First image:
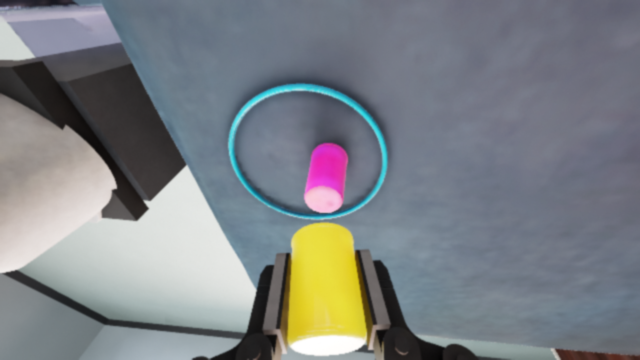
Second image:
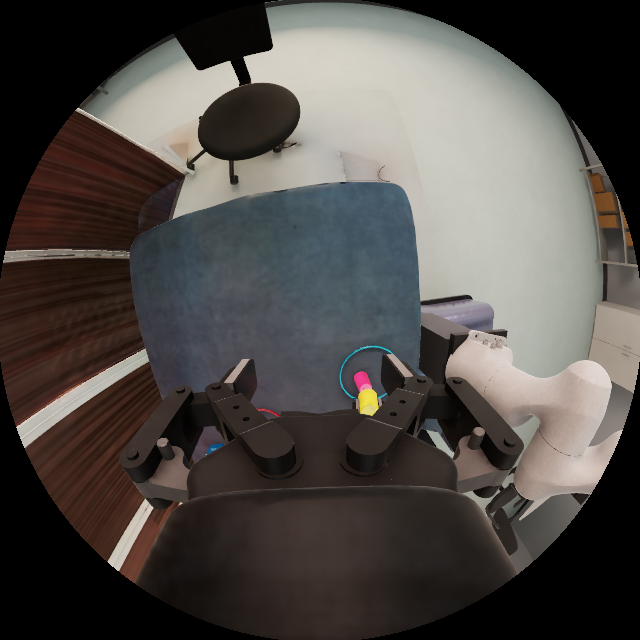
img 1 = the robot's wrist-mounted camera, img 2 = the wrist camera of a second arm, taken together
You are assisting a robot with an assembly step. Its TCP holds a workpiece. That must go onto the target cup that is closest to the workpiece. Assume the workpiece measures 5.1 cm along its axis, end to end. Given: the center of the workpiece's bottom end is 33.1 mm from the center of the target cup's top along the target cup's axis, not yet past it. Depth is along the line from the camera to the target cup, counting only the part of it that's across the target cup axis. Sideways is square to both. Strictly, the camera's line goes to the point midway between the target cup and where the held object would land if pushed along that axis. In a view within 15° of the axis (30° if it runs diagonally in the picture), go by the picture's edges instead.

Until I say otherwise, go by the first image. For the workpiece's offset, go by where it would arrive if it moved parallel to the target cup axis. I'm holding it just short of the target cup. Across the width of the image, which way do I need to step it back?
To the left.
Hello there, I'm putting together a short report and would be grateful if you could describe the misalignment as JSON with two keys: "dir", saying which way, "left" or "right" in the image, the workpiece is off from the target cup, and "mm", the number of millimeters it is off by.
{"dir": "right", "mm": 3.0}
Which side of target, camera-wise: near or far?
Far.
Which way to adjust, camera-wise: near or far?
Near.
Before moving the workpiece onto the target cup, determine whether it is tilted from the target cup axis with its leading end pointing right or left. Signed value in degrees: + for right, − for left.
-9
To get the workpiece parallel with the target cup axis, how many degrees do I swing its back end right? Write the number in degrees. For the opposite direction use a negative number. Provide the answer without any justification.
-9
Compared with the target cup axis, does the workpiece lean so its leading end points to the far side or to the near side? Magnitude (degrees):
far side, 1°
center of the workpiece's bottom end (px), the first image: (322, 242)
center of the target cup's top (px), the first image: (323, 201)
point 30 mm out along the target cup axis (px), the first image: (318, 235)
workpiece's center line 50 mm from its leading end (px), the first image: (327, 342)
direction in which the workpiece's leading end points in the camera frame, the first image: [-0.04, -0.63, 0.77]
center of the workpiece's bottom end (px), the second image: (367, 396)
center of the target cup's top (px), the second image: (365, 389)
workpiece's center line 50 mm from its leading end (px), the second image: (369, 411)
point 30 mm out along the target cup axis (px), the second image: (368, 396)
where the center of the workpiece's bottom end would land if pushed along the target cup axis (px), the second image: (364, 388)
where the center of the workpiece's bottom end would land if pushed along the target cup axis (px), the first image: (327, 203)
